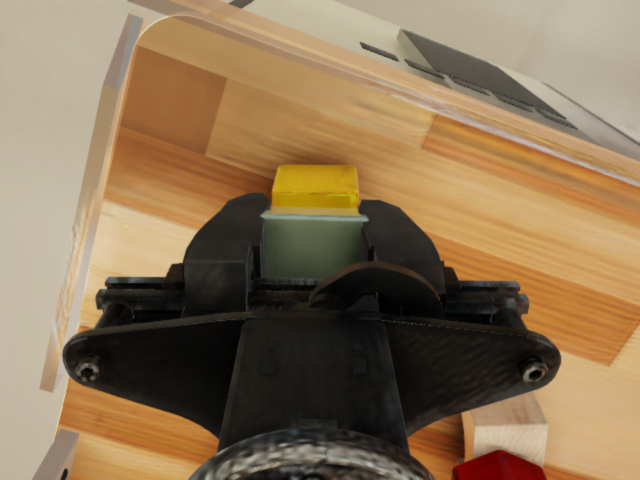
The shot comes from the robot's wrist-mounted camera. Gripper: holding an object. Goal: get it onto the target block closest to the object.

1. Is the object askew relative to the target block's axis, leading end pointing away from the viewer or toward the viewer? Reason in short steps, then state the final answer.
If it were straight, the object would be seen about 27° from end-on
It's seen about 9° from end-on
Its tail end leans 27 - 9 = 18° toward the viewer, so its leading end points away from the viewer
Answer: away

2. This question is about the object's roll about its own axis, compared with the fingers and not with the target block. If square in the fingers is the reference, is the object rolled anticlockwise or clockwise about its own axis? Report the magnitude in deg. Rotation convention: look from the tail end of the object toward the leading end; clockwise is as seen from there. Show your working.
Across its leading end, its midline runs from (268, 251) to (360, 254)
Square in the fingers, that would run from (268, 252) to (360, 253)
So it's rolled about 1° clockwise
Answer: clockwise, 1°

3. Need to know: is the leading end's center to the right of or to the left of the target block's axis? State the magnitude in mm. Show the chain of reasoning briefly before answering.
Leading end at (314, 253), target block at (315, 233)
Gap along the axis ≈ 14.8 mm
Pushed straight on, it lands at (315, 233)
Its miss has a component of 0.7 px to the right
Scale that way ≈ 2.94 px/mm
Offset = 0.7 / 2.94 = 0.2 mm
Answer: right, 0.2 mm
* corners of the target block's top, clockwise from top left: (272, 191), (357, 192), (355, 272), (274, 270)
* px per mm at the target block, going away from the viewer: 2.7
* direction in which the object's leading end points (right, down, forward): [0.01, -0.13, 0.99]
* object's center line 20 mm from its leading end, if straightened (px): (312, 284)
